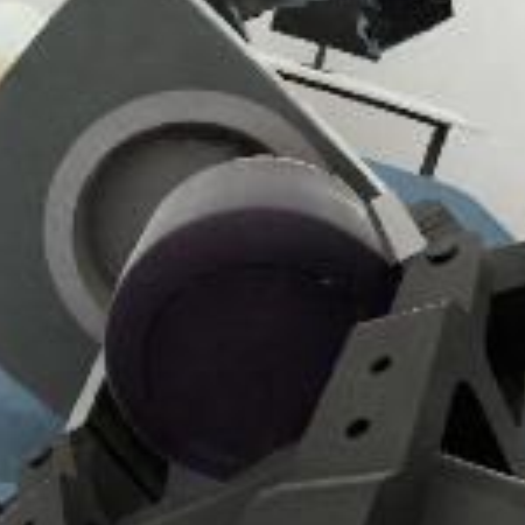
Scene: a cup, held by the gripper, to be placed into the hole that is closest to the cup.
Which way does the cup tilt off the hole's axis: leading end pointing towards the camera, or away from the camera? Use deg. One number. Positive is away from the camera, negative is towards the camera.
0
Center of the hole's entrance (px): [192, 244]
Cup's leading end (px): [265, 278]
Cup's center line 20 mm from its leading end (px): [263, 316]
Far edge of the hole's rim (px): [173, 352]
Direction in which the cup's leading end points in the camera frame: [-0.03, -0.43, 0.90]
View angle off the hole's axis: 20°
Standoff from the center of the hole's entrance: 9.4 mm
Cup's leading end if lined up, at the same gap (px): [187, 257]
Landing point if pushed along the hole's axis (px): [266, 264]
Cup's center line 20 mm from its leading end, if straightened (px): [263, 315]
